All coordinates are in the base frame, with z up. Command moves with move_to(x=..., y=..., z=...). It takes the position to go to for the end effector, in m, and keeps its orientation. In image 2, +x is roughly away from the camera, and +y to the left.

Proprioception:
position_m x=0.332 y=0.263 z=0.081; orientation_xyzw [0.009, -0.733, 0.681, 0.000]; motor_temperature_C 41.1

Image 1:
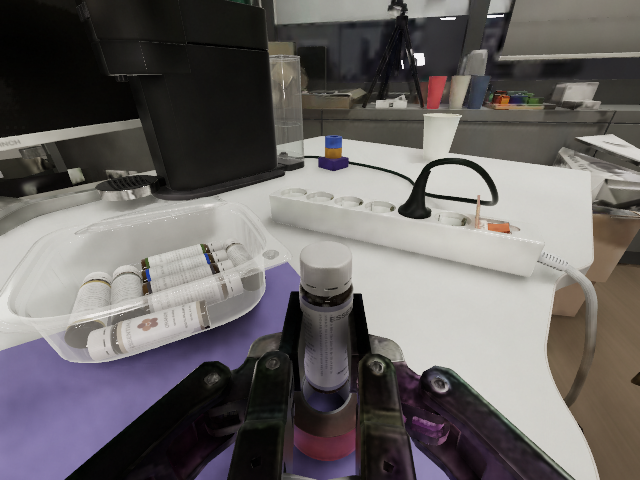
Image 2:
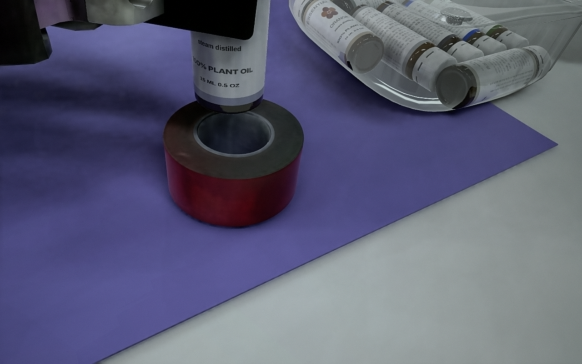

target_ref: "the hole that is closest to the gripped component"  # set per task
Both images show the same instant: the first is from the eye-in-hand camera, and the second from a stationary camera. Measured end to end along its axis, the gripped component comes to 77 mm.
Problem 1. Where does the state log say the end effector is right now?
x=0.332 y=0.263 z=0.081
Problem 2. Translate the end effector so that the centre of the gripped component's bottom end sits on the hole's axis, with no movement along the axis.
move_to(x=0.332, y=0.261, z=0.081)
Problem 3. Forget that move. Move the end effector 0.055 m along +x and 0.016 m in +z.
move_to(x=0.387, y=0.263, z=0.097)
